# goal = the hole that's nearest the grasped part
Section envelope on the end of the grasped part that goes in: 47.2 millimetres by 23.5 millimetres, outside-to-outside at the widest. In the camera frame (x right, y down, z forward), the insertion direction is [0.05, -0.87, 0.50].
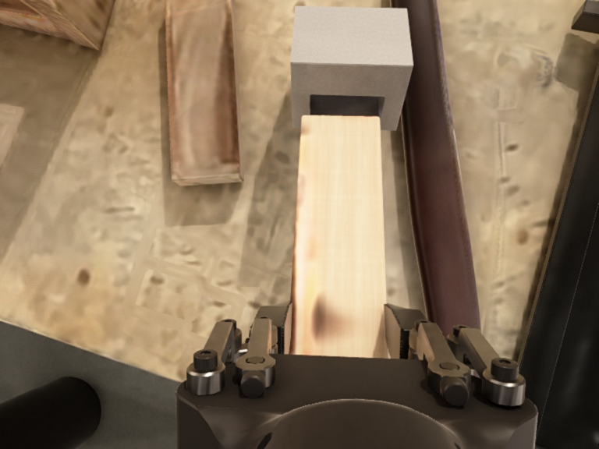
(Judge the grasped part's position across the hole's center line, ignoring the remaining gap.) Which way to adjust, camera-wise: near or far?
Far.
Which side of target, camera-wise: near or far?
Near.
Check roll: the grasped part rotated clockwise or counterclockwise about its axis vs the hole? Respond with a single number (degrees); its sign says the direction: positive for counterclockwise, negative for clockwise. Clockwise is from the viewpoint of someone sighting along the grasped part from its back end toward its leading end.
+2
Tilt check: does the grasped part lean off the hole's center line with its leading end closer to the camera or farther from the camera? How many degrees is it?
closer, 3 degrees
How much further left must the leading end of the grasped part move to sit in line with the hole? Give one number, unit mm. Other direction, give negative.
-3.8
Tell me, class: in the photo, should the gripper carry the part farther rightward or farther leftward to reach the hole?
It should carry it farther rightward.
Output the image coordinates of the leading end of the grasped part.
(339, 127)
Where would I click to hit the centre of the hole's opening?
(345, 109)
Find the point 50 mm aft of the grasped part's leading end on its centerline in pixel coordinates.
(338, 196)
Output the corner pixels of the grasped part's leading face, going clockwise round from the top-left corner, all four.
(301, 114), (380, 115), (375, 139), (302, 138)
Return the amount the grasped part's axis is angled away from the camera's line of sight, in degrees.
51 degrees
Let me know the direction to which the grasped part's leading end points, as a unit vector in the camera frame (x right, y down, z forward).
[0.05, -0.89, 0.45]
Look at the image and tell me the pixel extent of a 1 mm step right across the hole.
1.5
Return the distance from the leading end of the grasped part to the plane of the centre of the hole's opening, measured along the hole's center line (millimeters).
19.7 mm
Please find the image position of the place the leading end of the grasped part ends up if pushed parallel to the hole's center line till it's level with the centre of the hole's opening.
(339, 104)
